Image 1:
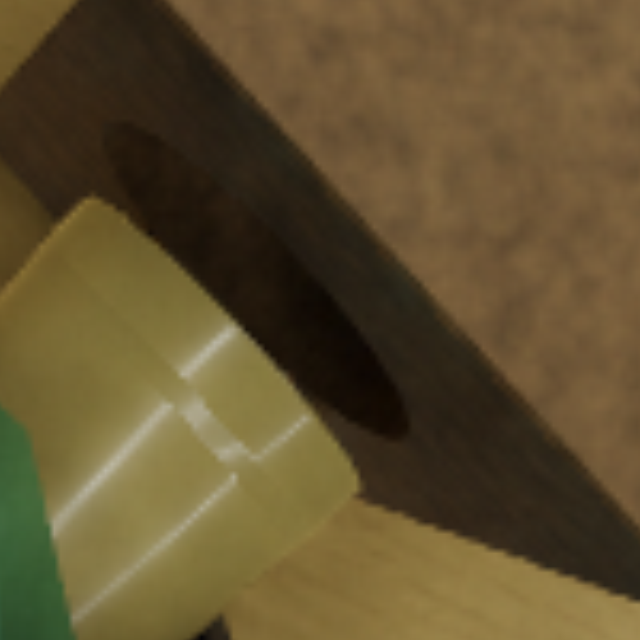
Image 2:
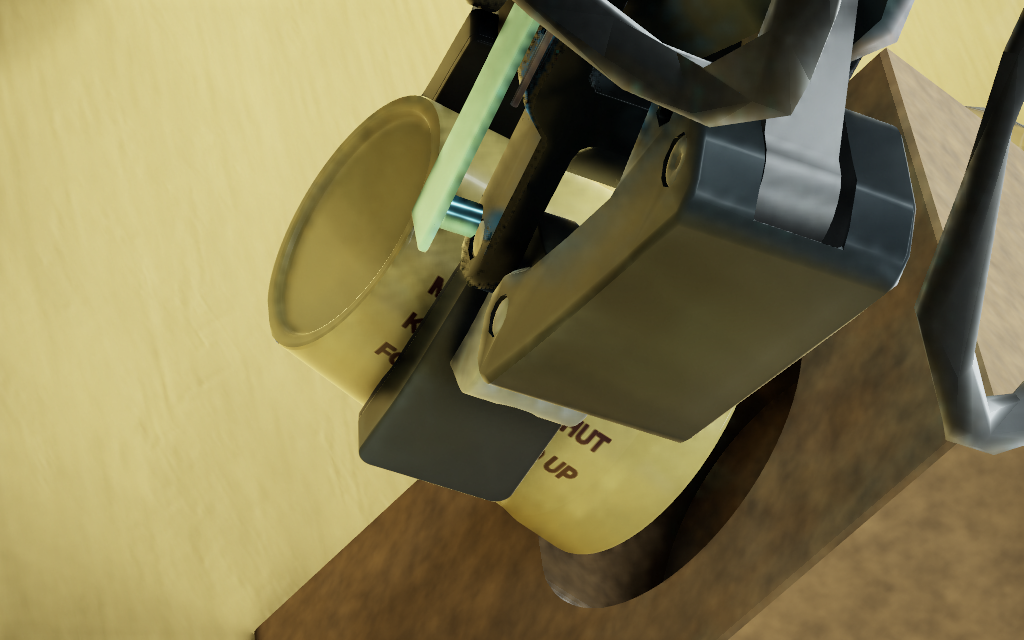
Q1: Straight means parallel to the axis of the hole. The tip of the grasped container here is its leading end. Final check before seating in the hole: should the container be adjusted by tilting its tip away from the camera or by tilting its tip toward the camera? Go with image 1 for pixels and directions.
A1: It should be adjusted by tilting its tip 3° away from the camera.

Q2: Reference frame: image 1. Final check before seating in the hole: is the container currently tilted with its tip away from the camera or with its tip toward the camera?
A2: It is tilted with its tip 3° toward the camera.

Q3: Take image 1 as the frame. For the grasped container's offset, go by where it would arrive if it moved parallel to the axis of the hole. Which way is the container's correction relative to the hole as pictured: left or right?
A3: Left

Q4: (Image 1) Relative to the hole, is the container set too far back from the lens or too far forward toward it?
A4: Too far forward toward the lens, 3.8 mm.
